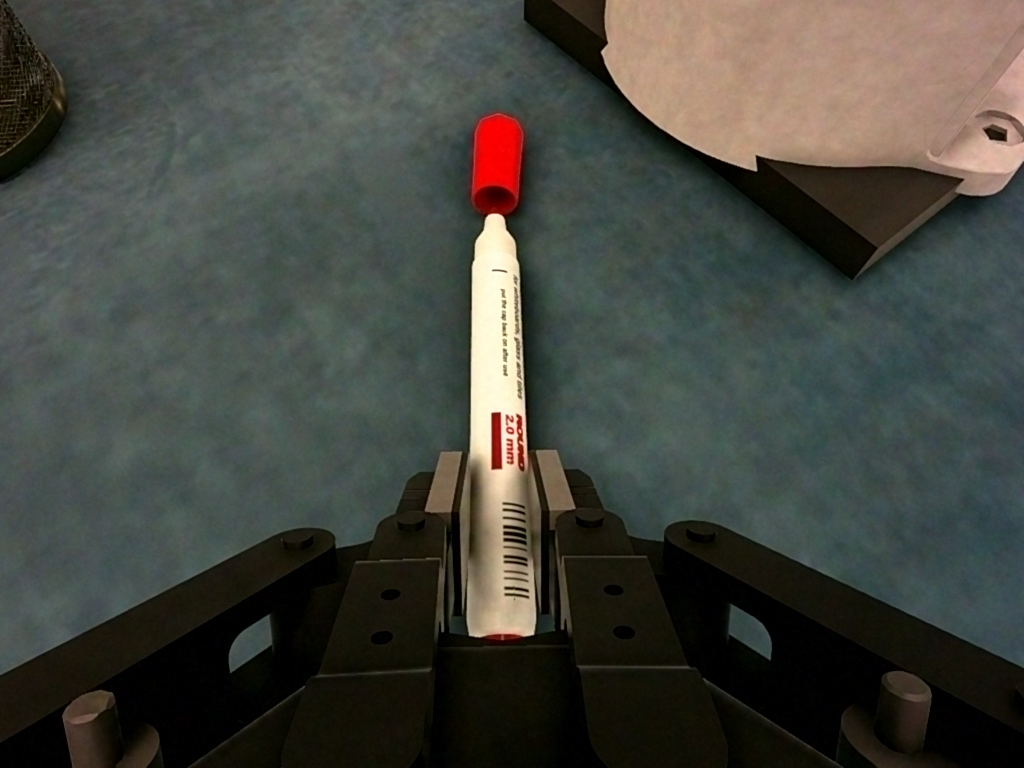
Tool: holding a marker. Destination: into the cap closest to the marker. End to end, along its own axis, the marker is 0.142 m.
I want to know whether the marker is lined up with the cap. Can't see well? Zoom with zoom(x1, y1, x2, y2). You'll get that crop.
zoom(430, 170, 550, 290)
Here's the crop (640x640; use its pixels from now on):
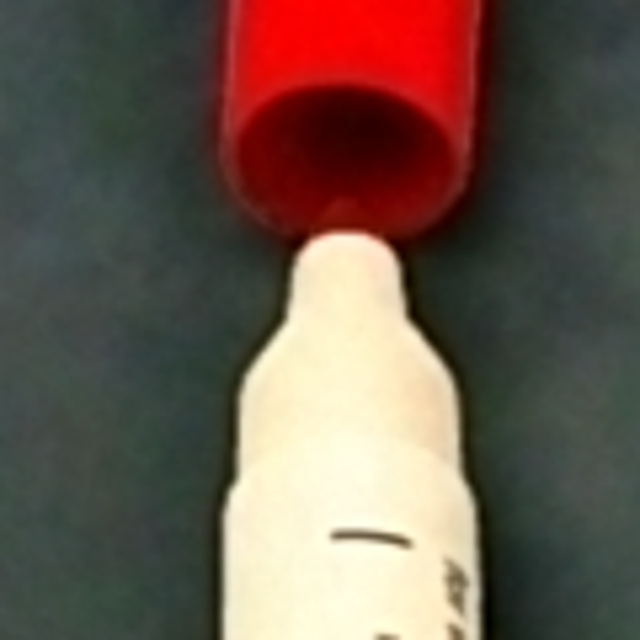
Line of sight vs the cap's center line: 47.0°
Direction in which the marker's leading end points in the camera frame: [-0.03, -0.84, 0.54]
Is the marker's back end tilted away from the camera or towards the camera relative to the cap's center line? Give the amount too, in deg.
5.4° towards
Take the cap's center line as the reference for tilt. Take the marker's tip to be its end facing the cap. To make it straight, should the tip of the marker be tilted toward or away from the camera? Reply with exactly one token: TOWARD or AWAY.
TOWARD
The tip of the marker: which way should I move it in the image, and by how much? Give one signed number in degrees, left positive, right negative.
-3.3°
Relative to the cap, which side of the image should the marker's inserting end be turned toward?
Right
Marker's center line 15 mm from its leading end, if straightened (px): [332, 395]
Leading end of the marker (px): [345, 205]
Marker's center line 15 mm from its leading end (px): [348, 379]
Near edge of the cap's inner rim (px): [350, 86]
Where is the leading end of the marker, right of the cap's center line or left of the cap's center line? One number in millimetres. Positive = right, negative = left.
0
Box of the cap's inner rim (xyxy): [239, 86, 451, 237]
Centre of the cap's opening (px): [345, 163]
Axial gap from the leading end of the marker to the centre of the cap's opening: 4 mm
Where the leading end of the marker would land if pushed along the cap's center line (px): [348, 161]
